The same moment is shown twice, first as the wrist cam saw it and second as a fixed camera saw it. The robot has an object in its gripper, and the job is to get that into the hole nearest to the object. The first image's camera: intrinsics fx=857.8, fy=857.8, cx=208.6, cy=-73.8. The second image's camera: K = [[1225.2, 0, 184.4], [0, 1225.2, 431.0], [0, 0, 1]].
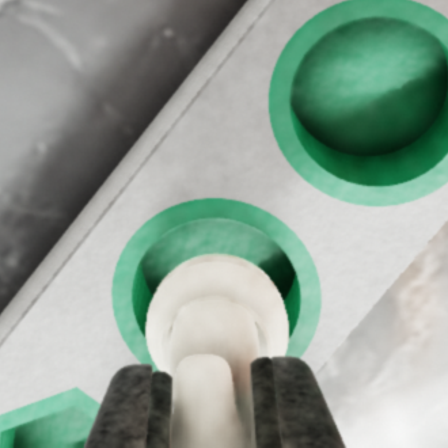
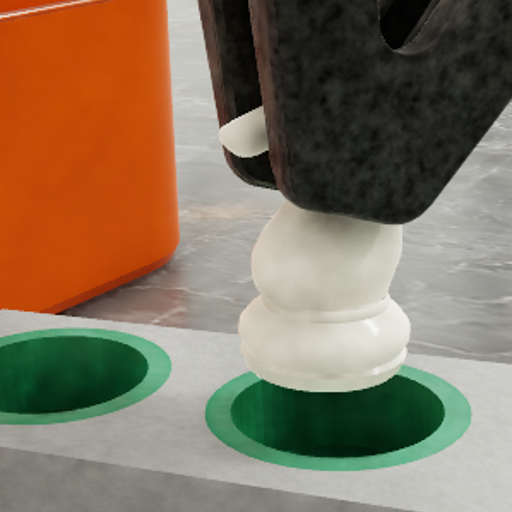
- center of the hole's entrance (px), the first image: x=215, y=298
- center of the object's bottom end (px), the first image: x=218, y=311
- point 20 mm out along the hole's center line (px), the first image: x=209, y=392
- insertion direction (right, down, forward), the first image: [0.05, -0.12, 0.99]
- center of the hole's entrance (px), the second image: x=336, y=408
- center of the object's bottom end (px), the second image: x=322, y=362
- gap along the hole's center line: 6 mm
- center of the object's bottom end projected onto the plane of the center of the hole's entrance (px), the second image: x=322, y=408
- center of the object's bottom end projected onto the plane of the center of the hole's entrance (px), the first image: x=219, y=288

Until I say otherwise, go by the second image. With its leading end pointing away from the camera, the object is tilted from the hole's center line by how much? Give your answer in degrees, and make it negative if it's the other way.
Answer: -1

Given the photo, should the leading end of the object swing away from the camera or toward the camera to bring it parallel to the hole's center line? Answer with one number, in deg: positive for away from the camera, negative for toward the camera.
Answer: +1

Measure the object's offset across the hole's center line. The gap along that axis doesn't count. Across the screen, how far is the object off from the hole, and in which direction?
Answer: 2 mm to the left

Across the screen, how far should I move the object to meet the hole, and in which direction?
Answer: 2 mm to the right

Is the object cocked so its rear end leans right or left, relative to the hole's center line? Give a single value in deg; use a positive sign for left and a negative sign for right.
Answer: -2

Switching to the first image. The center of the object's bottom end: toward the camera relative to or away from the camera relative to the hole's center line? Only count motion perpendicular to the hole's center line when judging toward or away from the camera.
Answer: toward

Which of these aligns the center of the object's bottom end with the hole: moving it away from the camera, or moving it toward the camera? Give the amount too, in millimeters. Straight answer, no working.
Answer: away, 2 mm
